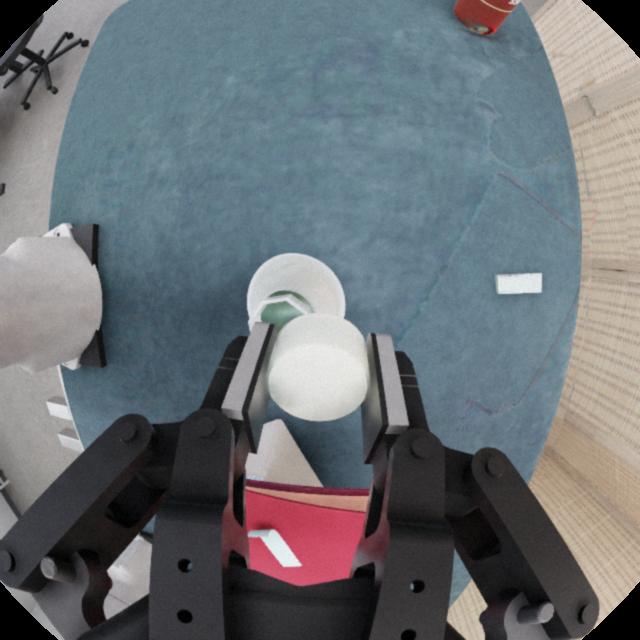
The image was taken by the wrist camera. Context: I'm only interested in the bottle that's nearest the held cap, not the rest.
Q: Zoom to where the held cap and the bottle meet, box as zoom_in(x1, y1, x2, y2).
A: zoom_in(170, 190, 430, 450)
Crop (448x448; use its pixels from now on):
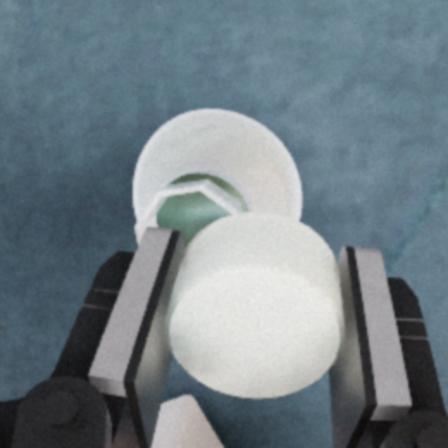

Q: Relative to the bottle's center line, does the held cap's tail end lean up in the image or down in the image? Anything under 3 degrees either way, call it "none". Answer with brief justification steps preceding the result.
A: Leading end at [258, 283]
10 mm back along its center line: [256, 316]
If it were straight, that would be at [257, 300]
The difference has a component of 16.2 px down in the image
At about 5.27 px/mm, that's 16.2 / 5.27 = 3.1 mm
Its tail end leans asin(3.1 / 10) = 18° that way, so its leading end points up in the image
Final answer: down

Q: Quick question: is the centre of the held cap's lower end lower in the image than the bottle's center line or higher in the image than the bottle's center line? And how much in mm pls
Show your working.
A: Leading end at [258, 283], bottle at [188, 240]
Gap along the axis ≈ 17.5 mm
Pushed straight on, it lands at [259, 260]
Its miss has a component of 20.0 px down in the image
Scale that way ≈ 4.24 px/mm
Offset = 20.0 / 4.24 = 4.7 mm
Final answer: lower, 4.7 mm

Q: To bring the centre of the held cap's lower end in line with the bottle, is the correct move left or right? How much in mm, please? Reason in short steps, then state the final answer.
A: Leading end at [258, 283], bottle at [188, 240]
Gap along the axis ≈ 17.5 mm
Pushed straight on, it lands at [259, 260]
Its miss has a component of 70.5 px right
Scale that way ≈ 4.35 px/mm
Offset = 70.5 / 4.35 = 16.2 mm
Final answer: left, 16.2 mm
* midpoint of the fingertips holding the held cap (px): [257, 294]
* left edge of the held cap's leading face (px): [178, 281]
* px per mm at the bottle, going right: 4.3
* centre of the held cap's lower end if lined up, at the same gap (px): [175, 259]
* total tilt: 18 degrees
